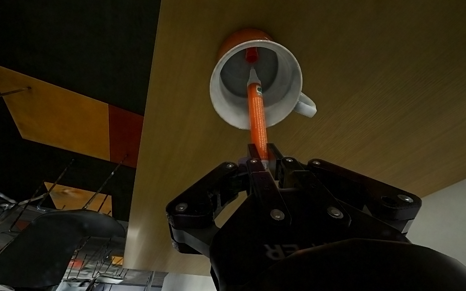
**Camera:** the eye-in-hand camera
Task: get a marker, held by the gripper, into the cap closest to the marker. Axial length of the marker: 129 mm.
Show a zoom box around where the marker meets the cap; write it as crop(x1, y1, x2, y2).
crop(190, 30, 290, 130)
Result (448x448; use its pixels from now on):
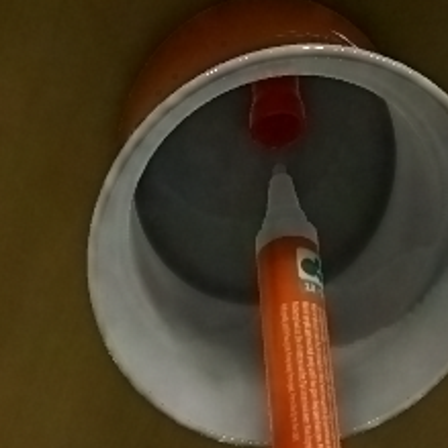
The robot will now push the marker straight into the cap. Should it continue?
No. Swing the marker's rear end 9.9° away from the viewer, pivoting on its leading end. Move the marker 6.5 mm toward the viewer. Then guide it straight in.
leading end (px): [279, 167]
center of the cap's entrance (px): [278, 129]
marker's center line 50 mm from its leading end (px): [293, 319]
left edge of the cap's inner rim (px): [254, 132]
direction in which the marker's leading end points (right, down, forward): [-0.04, -0.95, 0.32]
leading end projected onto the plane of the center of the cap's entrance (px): [277, 145]
